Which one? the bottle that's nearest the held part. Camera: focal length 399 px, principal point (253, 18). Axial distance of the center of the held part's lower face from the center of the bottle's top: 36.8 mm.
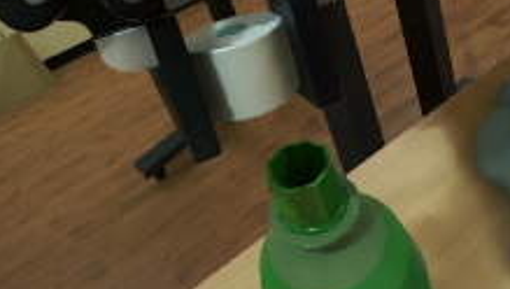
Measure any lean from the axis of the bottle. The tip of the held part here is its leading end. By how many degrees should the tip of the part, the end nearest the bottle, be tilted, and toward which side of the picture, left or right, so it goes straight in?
4° to the right
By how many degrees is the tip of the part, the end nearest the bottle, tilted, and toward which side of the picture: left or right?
4° to the left
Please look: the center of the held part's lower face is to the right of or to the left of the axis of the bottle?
Left
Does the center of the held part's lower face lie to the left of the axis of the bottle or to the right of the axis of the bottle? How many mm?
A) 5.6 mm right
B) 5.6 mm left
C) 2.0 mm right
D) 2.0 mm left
B
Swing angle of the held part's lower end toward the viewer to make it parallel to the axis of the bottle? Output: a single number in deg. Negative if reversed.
-5
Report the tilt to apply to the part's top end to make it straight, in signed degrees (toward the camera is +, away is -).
+5°
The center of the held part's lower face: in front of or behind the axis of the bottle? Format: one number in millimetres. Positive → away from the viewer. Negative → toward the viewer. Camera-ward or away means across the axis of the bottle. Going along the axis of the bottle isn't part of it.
-8.1
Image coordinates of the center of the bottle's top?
(297, 164)
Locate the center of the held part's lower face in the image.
(250, 94)
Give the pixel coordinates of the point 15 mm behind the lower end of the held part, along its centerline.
(236, 47)
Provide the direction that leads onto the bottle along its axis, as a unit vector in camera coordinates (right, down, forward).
[0.33, 0.88, 0.34]
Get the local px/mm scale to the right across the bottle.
2.9
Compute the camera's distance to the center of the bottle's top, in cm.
14.7 cm
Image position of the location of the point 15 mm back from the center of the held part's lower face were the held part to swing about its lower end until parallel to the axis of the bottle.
(233, 50)
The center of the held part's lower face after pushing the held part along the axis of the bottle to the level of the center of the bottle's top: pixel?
(288, 186)
